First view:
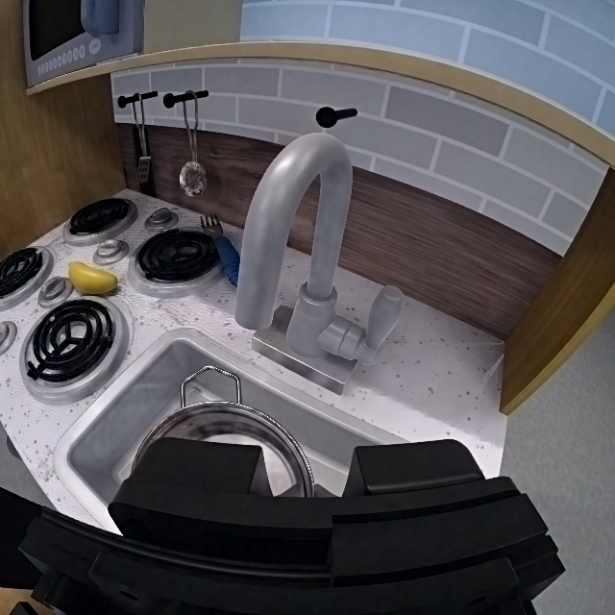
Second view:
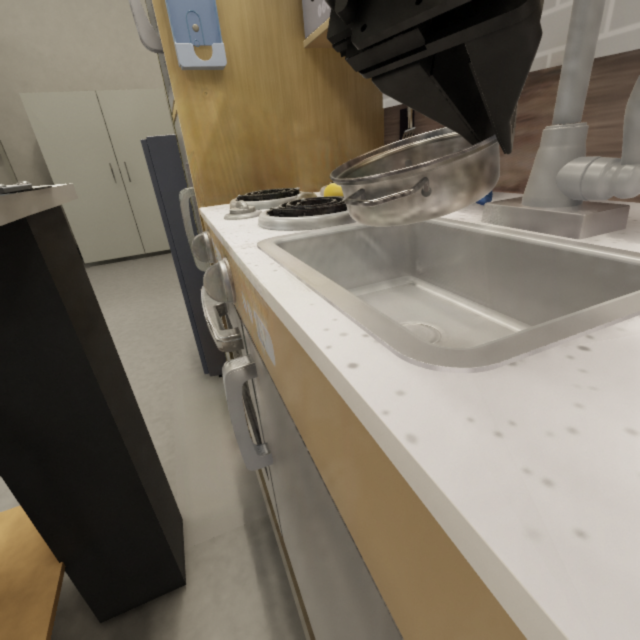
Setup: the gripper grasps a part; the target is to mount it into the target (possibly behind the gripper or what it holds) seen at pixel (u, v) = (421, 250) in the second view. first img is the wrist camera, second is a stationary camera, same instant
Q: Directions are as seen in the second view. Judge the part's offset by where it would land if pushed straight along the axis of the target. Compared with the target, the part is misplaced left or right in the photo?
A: Left
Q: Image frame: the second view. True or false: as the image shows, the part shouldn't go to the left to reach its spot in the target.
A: True
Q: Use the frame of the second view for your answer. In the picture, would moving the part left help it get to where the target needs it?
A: No
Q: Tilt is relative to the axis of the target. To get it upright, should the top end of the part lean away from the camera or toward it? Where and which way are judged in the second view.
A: away
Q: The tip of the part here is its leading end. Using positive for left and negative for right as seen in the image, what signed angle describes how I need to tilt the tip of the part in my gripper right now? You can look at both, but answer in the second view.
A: 11°
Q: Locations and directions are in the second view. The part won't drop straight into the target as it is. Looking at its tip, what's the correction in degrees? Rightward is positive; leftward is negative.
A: -11°
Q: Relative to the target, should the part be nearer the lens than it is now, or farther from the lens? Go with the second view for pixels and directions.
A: Farther
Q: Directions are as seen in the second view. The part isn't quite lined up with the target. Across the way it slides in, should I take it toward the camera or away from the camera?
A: away
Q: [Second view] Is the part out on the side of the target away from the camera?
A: No
